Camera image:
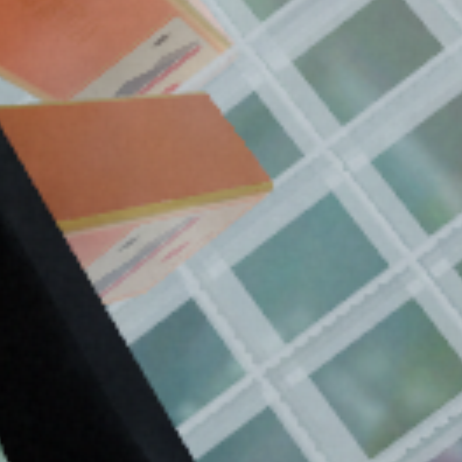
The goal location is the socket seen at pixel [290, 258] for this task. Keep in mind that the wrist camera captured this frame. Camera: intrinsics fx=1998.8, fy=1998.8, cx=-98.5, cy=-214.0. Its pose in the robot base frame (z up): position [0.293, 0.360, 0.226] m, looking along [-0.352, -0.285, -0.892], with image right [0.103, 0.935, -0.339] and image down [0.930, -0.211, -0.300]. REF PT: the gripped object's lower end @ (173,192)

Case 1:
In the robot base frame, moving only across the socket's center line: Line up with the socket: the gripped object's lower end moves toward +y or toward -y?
+y
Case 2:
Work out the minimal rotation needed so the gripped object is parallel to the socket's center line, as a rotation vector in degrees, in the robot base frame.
[-11, -9, 0]
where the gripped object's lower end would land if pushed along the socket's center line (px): (225,220)
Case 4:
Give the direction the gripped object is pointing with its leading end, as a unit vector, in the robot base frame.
[-0.15, 0.20, -0.97]
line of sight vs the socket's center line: 10°
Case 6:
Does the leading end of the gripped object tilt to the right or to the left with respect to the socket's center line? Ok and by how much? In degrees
right, 10°
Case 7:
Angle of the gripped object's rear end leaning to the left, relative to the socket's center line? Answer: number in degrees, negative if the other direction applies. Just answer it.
10
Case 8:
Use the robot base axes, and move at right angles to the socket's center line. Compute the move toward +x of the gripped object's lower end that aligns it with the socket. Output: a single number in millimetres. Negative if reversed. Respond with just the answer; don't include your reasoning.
4.8
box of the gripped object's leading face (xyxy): [73, 87, 279, 297]
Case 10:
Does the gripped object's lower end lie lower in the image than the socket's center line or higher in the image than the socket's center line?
higher
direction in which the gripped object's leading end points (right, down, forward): [0.50, 0.11, 0.86]
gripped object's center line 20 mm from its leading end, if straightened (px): (122,164)
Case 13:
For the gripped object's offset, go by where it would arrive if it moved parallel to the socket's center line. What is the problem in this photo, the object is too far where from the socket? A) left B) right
A
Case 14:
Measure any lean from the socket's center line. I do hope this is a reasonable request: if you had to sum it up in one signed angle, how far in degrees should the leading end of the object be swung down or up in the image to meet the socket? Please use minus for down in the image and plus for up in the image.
-10°
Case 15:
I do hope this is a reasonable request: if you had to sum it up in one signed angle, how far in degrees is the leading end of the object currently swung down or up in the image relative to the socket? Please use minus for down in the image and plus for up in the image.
+10°
